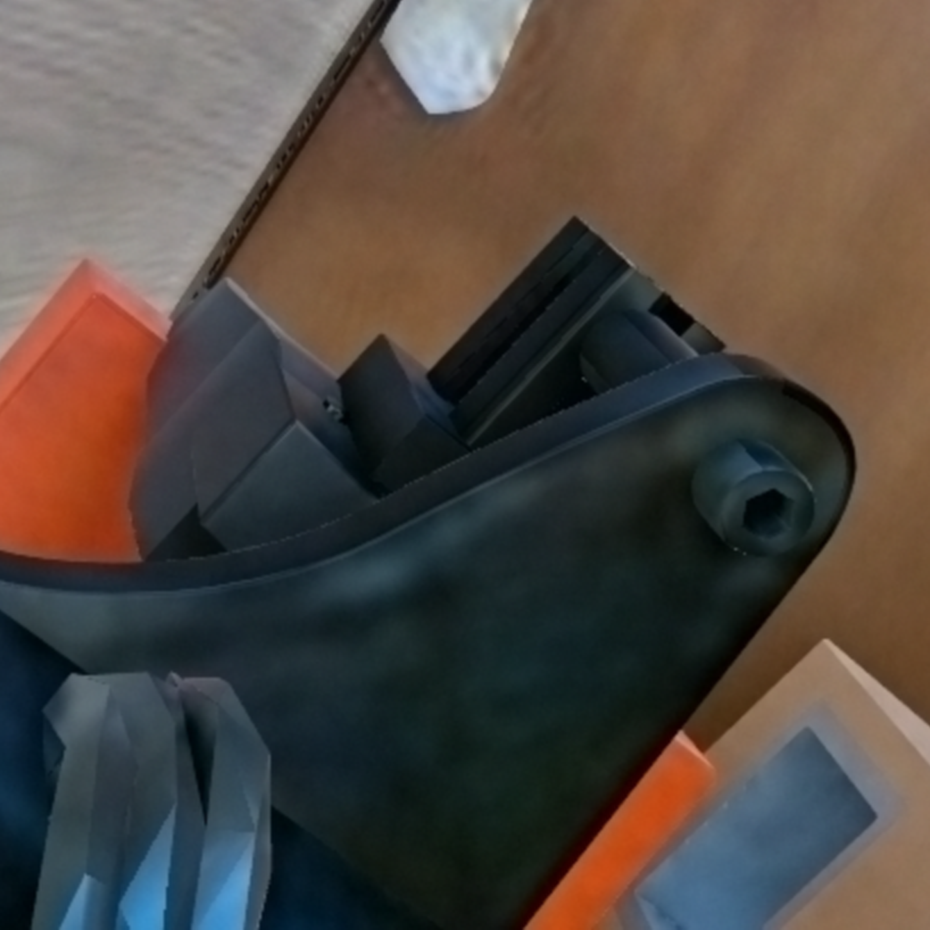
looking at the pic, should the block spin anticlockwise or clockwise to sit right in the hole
clockwise
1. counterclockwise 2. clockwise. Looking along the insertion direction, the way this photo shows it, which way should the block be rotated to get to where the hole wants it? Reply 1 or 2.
2
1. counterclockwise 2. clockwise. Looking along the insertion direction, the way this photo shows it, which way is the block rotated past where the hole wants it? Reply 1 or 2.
1
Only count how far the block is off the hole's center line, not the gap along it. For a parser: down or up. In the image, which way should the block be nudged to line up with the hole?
up
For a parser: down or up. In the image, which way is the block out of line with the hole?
down
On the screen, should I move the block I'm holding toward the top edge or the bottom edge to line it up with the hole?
top
